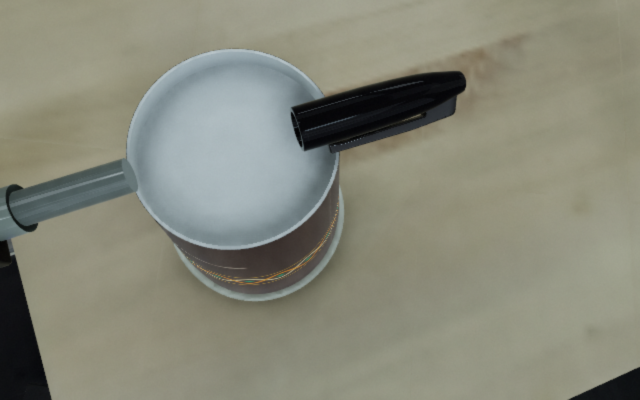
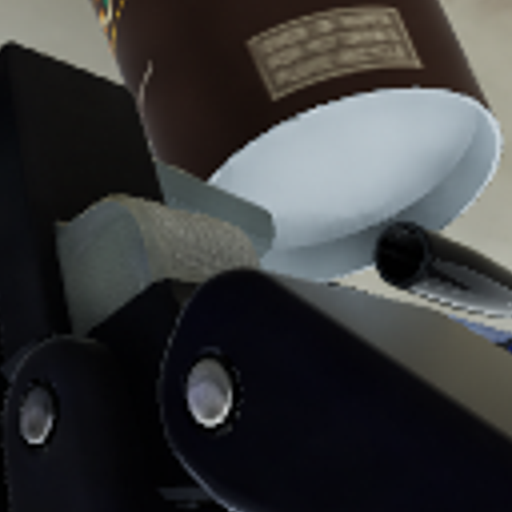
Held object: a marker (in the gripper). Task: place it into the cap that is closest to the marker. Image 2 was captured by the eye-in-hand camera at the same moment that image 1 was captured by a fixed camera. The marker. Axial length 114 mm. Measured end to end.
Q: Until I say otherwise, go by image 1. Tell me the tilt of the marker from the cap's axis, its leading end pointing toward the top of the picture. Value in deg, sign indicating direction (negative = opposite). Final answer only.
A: 1

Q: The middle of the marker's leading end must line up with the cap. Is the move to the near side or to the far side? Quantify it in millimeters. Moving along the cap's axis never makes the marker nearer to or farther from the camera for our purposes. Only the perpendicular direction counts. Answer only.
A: Far side, 7 mm

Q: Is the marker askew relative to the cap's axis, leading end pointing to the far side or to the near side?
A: Near side

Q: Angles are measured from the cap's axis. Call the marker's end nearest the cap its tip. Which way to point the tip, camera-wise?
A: Away from the camera.

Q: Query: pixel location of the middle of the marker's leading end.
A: (130, 175)

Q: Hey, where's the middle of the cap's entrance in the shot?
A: (296, 129)

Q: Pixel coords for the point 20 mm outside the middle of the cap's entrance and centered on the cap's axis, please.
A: (227, 150)

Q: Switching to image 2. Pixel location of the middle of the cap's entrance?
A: (400, 253)

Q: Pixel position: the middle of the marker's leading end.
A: (253, 234)

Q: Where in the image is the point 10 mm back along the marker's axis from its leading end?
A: (209, 215)

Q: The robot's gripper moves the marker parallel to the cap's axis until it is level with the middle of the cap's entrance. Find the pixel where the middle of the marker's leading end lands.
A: (409, 289)

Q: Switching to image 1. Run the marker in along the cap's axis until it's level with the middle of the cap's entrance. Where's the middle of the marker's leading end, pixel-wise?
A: (298, 125)
